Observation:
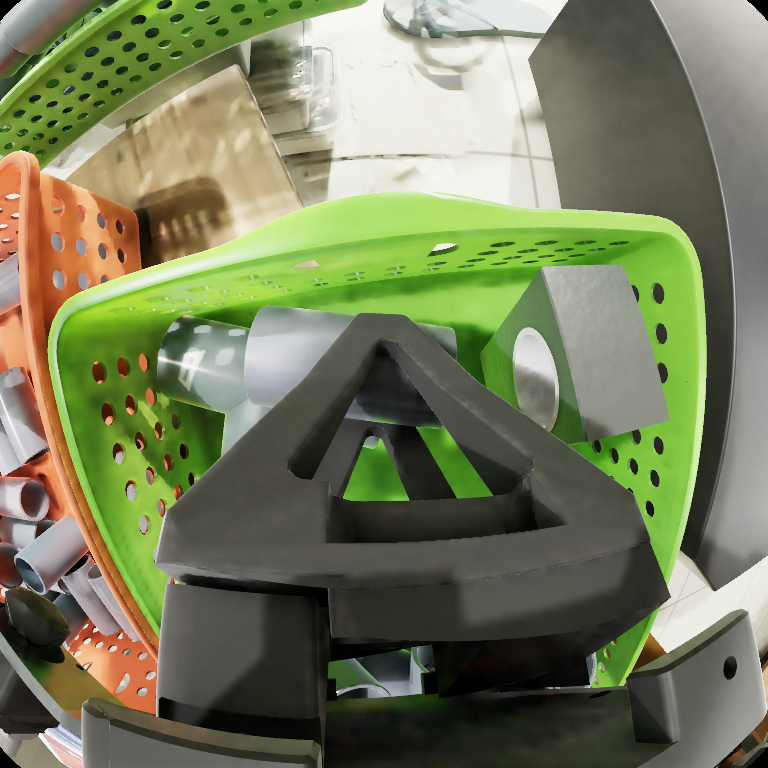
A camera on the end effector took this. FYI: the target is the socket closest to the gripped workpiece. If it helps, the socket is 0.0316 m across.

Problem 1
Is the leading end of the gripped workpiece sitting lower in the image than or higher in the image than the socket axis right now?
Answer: higher

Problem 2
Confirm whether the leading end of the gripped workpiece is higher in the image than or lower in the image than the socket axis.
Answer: higher

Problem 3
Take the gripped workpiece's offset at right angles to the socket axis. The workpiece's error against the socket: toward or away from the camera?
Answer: Toward

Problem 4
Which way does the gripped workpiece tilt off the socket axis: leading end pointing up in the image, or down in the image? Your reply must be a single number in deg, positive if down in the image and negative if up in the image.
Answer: 15

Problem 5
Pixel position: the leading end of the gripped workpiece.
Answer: (444,378)

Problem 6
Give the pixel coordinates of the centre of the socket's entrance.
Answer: (533,382)

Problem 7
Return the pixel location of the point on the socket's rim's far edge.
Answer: (516,383)

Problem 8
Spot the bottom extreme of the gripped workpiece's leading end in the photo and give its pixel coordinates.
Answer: (438,429)

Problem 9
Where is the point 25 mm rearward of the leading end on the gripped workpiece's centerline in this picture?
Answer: (361,367)

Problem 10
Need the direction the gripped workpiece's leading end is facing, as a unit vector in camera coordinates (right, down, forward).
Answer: [0.99, 0.13, 0.03]

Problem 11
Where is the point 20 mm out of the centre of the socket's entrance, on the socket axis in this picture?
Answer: (476,390)

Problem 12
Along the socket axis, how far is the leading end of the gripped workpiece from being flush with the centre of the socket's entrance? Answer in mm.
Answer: 31 mm

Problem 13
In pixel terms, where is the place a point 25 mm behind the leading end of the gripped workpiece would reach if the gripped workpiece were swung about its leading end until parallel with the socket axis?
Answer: (361,390)

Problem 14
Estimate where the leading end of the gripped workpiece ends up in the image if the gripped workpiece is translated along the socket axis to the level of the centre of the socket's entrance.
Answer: (537,365)
